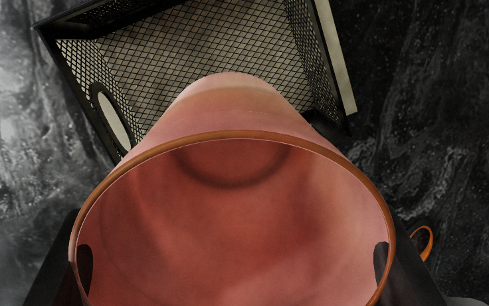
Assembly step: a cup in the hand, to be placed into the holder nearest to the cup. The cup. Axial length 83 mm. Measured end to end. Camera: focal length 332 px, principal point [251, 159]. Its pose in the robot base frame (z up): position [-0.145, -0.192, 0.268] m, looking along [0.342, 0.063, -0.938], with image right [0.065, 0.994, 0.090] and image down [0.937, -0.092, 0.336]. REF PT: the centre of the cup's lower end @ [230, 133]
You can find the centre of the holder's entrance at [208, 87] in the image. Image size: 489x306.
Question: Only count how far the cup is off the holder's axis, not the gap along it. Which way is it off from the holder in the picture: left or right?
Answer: Right
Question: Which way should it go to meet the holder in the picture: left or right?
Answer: Left
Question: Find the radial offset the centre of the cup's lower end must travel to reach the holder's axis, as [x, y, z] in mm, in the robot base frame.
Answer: [-20.4, -7.9, 0.0]
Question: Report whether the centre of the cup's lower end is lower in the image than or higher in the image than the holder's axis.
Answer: Lower
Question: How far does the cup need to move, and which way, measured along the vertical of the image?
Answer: 20 mm toward the top
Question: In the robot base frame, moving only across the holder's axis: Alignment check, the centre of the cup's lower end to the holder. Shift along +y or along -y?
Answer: -y
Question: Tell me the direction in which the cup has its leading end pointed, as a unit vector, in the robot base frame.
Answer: [-0.15, 0.03, -0.99]
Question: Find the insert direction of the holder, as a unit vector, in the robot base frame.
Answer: [0.00, 0.00, -1.00]
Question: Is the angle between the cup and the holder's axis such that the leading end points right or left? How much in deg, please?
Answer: Right, 1 degree
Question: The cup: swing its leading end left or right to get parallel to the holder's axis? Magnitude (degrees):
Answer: Left, 1 degree
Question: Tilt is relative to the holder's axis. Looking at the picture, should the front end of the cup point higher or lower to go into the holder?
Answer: lower
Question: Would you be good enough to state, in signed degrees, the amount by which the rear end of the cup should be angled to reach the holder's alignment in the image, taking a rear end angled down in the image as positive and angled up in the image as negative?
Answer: -9°
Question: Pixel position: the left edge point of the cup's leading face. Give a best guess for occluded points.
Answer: [168, 134]
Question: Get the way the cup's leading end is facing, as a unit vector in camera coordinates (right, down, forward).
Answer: [-0.07, -0.48, 0.88]
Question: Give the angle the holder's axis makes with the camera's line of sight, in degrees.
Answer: 8 degrees
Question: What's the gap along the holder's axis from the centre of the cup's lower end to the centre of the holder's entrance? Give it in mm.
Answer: Unclear when looking along the axis: about 0 to 12 mm. A side view would help.
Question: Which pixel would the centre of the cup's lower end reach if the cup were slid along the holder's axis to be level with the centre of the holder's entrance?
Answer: [230, 131]
